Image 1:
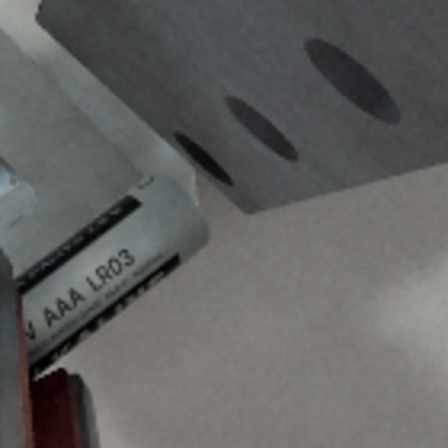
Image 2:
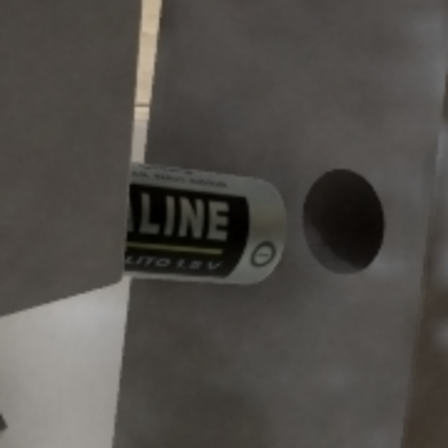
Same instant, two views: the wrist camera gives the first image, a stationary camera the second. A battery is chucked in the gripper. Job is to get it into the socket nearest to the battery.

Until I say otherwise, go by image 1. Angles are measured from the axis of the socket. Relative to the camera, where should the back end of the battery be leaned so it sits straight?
Away from the camera
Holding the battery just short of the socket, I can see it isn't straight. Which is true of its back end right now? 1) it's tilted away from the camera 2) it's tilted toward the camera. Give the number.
2
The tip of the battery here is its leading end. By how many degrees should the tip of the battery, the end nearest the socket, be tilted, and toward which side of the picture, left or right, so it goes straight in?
10° to the left
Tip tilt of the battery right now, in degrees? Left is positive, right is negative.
-10°
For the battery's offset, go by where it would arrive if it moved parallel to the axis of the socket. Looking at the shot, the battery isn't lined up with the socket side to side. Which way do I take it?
Right
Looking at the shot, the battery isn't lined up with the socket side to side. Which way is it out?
Left
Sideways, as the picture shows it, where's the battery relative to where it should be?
Too far left
